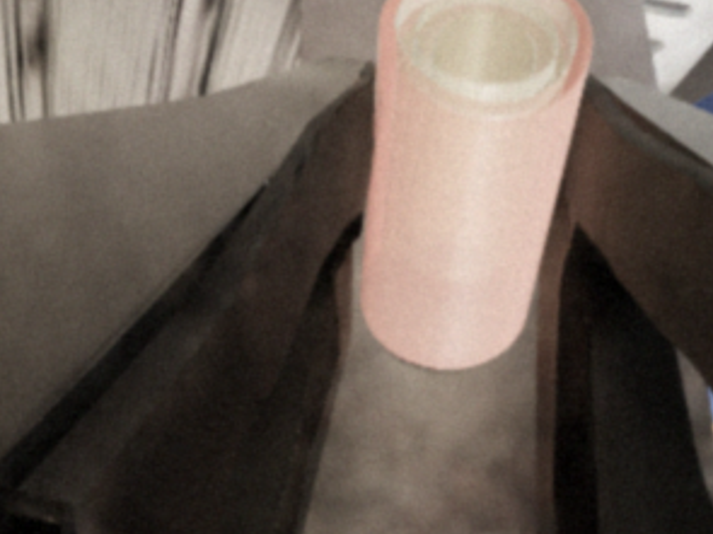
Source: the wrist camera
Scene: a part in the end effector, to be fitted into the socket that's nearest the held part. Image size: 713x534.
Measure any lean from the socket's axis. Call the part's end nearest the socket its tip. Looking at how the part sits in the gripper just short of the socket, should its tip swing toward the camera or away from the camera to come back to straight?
Its tip should swing 9° away from the camera.

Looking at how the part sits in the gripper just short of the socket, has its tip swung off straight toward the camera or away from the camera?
Its tip has swung 9° toward the camera.

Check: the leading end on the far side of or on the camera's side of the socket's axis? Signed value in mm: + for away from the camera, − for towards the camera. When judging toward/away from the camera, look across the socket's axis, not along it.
-6.5

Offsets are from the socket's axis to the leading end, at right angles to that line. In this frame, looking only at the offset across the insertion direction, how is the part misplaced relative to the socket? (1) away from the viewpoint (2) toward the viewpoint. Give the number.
2

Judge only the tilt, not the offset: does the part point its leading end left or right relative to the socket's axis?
left
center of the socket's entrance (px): (444, 293)
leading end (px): (444, 298)
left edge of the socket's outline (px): (363, 307)
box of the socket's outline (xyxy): [362, 222, 526, 369]
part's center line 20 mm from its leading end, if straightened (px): (426, 207)
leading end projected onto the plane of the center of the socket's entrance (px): (454, 350)
